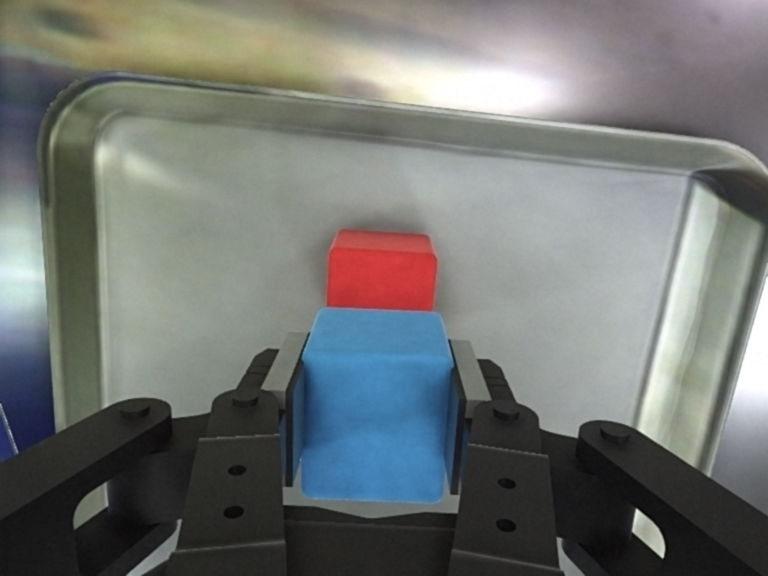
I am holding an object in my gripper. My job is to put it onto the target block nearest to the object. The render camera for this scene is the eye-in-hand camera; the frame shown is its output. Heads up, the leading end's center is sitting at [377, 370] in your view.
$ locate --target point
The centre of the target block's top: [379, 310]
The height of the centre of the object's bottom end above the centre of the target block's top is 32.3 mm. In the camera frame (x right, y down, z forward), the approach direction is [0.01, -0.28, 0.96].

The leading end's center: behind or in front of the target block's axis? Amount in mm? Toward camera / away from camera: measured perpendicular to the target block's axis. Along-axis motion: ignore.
7.3 mm behind
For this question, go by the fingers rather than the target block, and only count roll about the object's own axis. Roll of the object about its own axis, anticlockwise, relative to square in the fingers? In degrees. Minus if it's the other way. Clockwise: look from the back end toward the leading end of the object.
0.5
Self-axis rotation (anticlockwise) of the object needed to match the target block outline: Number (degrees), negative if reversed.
-1.5
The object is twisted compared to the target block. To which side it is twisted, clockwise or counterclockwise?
Counterclockwise
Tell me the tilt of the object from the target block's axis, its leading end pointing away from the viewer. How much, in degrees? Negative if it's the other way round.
0.3
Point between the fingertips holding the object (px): [377, 380]
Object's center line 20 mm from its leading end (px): [376, 403]
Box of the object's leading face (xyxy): [317, 305, 441, 432]
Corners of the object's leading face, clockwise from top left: [319, 305], [441, 310], [432, 432], [317, 427]
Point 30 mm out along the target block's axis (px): [378, 344]
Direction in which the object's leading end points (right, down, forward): [0.01, -0.28, 0.96]
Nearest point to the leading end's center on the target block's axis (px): [378, 347]
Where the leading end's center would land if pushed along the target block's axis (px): [379, 331]
